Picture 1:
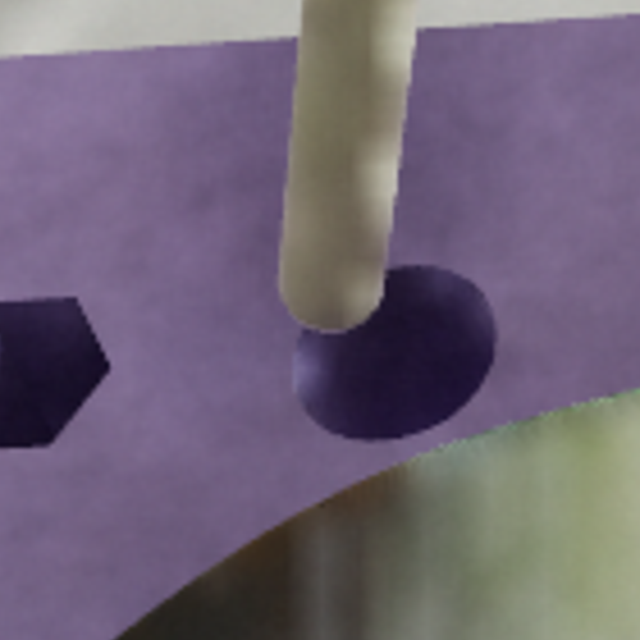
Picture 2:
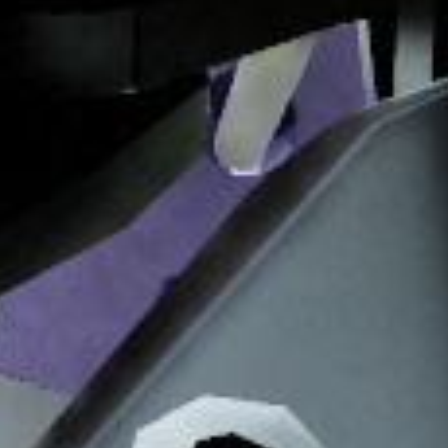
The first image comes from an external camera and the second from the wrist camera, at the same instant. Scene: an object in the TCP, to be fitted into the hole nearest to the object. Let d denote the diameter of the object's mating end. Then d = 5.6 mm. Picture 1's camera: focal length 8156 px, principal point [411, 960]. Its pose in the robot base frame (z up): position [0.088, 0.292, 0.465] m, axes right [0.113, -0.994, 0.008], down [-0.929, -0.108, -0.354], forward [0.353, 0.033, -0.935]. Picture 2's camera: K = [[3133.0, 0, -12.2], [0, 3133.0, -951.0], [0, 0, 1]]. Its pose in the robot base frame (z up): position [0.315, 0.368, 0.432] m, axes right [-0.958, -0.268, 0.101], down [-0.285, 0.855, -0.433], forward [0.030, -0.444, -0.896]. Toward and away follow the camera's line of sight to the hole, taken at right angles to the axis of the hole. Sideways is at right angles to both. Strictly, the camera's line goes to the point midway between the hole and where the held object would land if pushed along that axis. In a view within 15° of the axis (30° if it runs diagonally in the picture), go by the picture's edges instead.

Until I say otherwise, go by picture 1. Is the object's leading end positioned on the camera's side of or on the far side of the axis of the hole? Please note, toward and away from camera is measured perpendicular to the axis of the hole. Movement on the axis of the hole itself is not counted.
far side

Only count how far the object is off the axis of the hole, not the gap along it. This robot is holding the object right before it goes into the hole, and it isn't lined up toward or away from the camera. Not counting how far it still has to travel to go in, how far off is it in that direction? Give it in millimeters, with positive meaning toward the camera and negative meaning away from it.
-1 mm

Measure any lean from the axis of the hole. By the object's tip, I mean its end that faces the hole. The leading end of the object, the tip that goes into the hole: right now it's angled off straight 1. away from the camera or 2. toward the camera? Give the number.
1

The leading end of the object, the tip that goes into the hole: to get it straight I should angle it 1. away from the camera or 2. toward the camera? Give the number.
2

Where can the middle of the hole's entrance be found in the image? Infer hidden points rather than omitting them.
[394, 352]

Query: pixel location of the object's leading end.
[329, 297]

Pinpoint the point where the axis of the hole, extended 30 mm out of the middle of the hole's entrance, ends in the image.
[222, 4]

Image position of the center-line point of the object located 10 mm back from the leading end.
[340, 193]

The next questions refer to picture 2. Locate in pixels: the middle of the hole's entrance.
[245, 121]

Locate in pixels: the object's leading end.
[238, 147]

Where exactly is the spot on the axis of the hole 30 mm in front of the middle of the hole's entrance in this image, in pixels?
[231, 165]

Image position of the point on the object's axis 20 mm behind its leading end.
[254, 108]

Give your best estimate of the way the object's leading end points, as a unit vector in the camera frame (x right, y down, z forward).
[-0.01, 0.50, 0.87]

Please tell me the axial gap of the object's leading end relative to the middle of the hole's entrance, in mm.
5

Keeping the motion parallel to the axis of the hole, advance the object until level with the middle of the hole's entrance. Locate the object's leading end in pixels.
[241, 140]

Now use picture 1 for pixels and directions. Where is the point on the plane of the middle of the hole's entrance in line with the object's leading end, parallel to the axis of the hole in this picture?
[357, 354]

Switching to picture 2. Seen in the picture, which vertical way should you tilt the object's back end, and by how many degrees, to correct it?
Down, 19°

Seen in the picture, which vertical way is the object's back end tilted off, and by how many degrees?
Up, 19°
